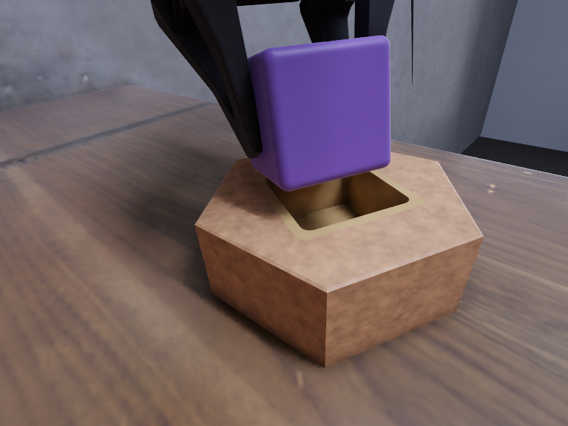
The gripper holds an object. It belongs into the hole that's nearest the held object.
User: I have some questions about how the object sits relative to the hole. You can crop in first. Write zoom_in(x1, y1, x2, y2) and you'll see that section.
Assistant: zoom_in(200, 0, 500, 300)
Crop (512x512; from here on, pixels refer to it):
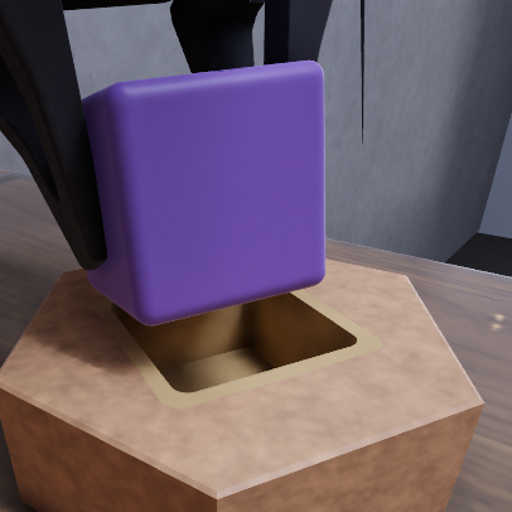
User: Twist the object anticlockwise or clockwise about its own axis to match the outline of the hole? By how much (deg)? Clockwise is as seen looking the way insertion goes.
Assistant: 1° anticlockwise
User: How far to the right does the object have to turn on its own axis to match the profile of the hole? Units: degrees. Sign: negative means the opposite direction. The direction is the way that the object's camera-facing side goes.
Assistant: +1
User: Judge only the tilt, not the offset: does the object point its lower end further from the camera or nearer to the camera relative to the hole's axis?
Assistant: Nearer
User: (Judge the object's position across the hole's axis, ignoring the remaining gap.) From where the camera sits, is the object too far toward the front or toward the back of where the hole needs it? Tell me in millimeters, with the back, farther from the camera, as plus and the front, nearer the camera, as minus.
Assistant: +1 mm
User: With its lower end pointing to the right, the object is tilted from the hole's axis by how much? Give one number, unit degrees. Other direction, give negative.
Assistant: +6
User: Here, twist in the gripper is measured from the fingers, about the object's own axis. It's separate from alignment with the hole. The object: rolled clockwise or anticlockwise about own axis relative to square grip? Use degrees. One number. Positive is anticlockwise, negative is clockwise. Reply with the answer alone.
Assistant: +1
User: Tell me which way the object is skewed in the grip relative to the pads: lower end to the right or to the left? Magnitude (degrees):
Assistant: 0°
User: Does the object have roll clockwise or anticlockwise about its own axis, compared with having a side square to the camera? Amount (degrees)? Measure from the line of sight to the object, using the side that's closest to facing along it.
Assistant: 24° anticlockwise
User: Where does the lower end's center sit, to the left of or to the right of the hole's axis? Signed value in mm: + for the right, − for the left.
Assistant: -6
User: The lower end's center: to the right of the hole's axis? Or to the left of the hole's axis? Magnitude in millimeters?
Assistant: 6 mm left
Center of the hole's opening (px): [224, 321]
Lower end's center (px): [197, 287]
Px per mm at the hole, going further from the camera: 2.1
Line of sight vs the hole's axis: 61°
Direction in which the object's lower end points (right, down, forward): [0.13, 0.92, 0.38]
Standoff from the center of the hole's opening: 8 mm
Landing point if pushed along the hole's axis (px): [197, 318]
